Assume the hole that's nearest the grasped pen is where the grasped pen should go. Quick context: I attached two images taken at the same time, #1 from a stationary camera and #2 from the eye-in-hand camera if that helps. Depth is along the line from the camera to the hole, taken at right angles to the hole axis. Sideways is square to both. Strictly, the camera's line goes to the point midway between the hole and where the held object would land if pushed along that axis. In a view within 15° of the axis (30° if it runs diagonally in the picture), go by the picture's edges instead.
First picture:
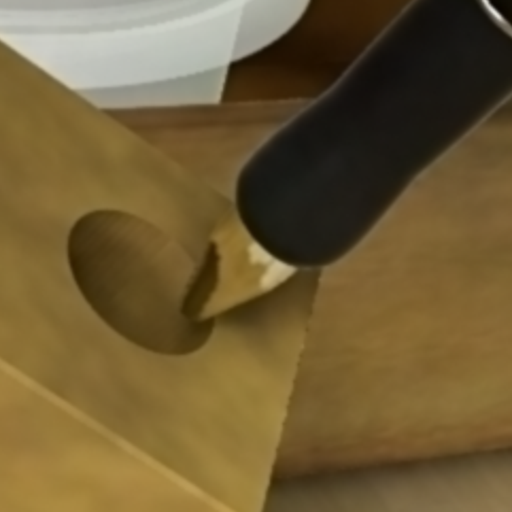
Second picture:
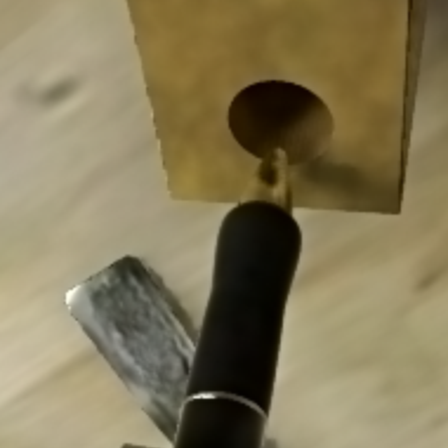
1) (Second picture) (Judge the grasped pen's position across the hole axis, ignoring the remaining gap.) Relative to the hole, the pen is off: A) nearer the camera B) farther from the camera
B
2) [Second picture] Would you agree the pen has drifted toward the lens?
No
